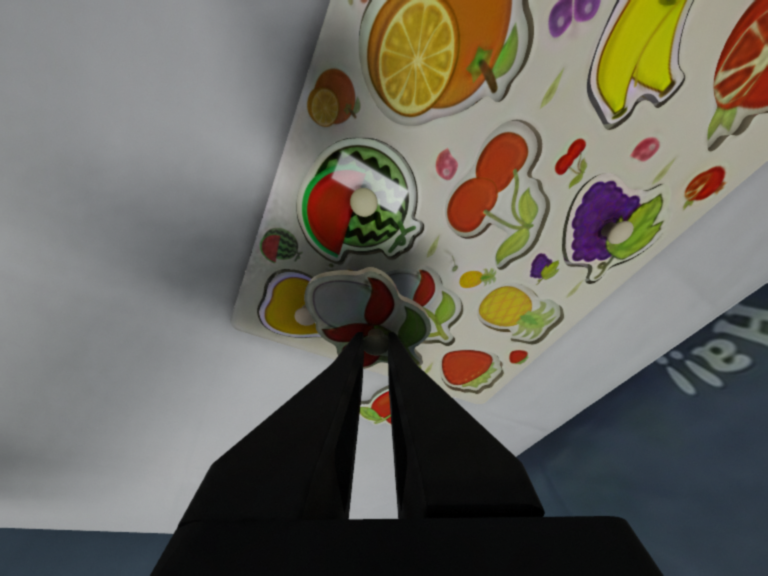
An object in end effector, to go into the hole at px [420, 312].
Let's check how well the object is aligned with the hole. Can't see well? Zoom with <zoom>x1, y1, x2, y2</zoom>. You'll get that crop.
<zoom>150, 90, 530, 470</zoom>
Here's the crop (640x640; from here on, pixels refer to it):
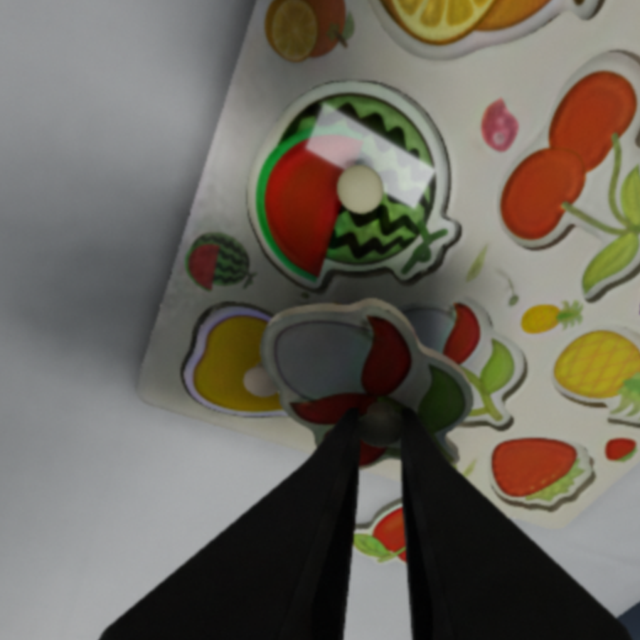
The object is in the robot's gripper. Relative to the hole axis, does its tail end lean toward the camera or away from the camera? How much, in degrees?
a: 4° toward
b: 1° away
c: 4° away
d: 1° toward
c
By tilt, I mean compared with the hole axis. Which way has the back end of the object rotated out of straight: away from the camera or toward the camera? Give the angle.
Away from the camera, 4°
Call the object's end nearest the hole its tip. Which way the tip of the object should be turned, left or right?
It should be turned to the left.
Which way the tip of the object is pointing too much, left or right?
It points too much to the right.
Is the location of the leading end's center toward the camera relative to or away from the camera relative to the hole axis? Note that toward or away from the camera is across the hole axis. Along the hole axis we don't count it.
Toward
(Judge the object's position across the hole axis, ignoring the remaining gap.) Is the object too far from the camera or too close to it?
Too close to the camera, by 24.0 mm.
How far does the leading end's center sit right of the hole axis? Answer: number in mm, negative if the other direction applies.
-27.9
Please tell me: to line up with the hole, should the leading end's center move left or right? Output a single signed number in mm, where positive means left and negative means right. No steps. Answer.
-27.9
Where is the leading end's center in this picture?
(377, 394)
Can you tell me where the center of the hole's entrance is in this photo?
(454, 375)
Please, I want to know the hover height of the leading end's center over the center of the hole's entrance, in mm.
30.0
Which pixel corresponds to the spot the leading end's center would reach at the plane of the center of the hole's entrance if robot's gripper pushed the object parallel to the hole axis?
(372, 343)
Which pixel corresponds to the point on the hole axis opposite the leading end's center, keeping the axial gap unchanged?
(475, 428)
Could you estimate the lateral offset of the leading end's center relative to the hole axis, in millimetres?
36.8
